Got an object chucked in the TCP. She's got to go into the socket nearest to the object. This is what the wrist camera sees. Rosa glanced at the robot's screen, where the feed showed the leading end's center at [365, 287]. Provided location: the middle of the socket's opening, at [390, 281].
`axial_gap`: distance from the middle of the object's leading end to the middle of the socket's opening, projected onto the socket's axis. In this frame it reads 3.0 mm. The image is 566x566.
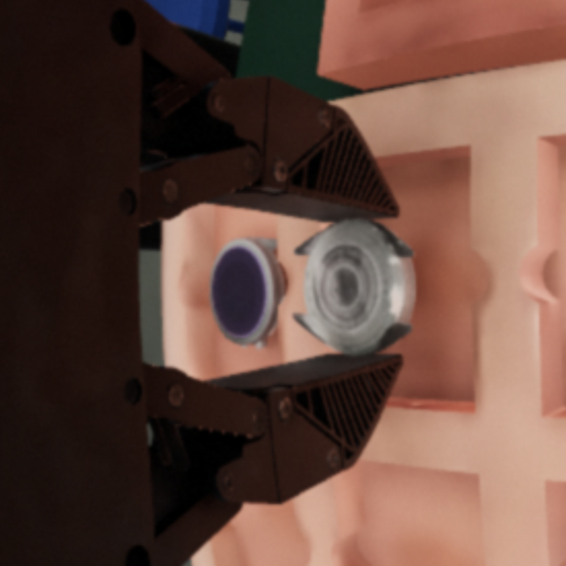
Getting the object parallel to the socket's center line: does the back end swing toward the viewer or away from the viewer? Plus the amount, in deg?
0 degrees

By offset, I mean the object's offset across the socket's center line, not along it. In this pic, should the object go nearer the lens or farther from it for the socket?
Nearer

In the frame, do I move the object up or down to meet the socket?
up

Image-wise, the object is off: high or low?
Low
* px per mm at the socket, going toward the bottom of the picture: 3.2
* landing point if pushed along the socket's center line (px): [371, 286]
